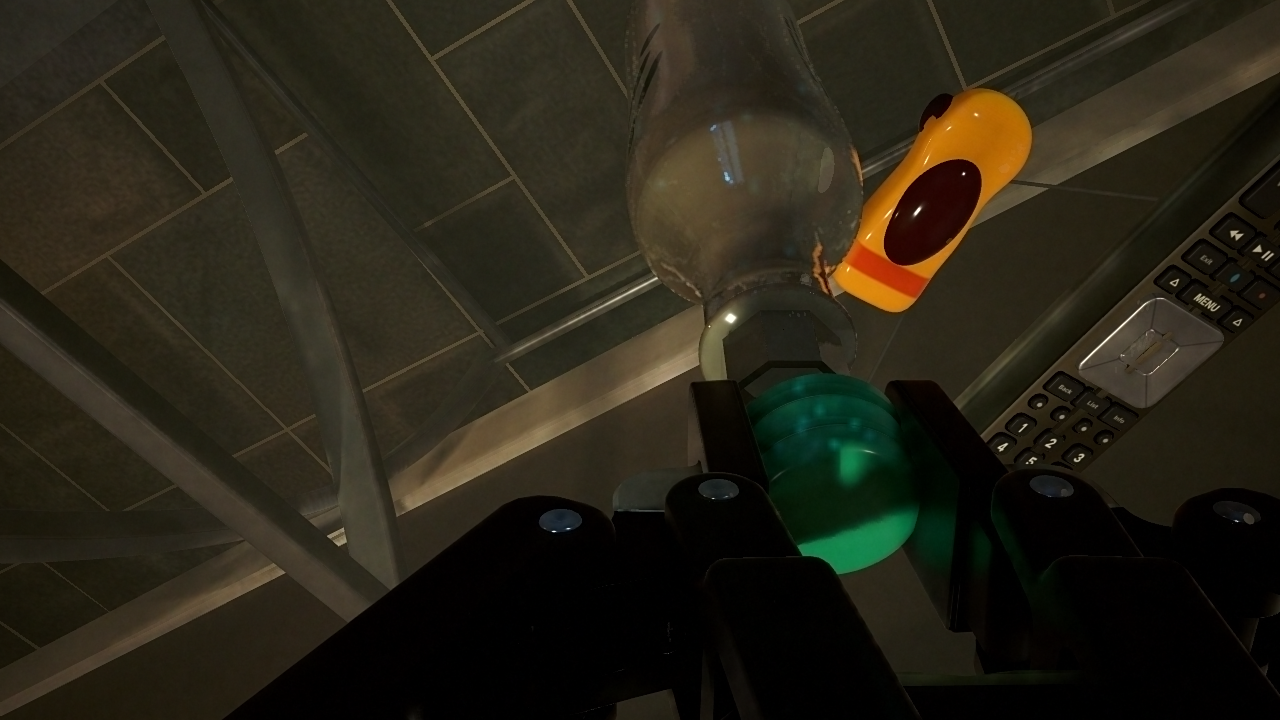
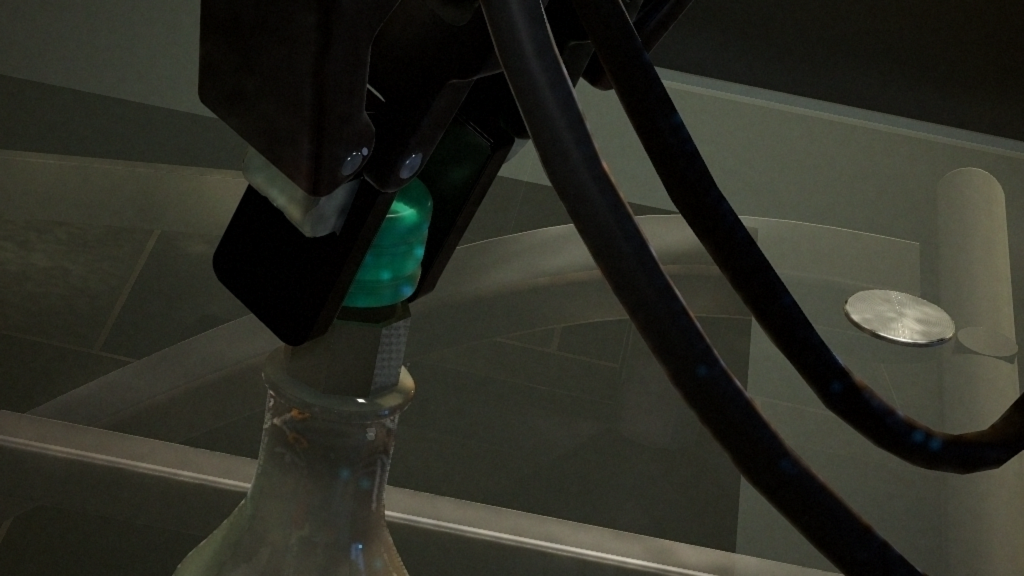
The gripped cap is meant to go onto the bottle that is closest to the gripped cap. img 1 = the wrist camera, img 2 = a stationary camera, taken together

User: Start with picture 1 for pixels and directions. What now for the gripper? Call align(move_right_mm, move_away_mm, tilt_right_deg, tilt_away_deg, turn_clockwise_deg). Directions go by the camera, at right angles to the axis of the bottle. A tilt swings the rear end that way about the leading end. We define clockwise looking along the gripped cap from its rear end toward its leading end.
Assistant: align(-2.9, -1.7, 0, 1, 0)

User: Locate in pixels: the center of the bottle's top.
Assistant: (789, 410)

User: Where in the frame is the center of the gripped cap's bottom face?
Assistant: (814, 439)

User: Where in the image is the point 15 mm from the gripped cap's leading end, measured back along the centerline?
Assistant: (830, 507)

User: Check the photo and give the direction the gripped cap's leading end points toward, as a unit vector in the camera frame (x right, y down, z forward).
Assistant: [-0.02, -0.58, 0.81]

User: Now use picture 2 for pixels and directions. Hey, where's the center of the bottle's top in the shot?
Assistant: (353, 299)

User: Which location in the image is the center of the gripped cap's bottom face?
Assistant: (342, 272)

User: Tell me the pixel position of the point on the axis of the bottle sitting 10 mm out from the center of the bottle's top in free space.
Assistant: (362, 247)

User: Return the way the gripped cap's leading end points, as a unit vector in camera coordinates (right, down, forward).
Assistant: [-0.20, 0.88, 0.44]

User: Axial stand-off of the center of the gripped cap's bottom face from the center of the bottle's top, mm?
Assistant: 6 mm

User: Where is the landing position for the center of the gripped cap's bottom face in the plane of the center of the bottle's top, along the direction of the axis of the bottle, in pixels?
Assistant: (337, 302)

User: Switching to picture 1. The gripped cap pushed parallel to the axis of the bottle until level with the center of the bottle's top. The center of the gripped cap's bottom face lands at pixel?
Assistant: (809, 415)
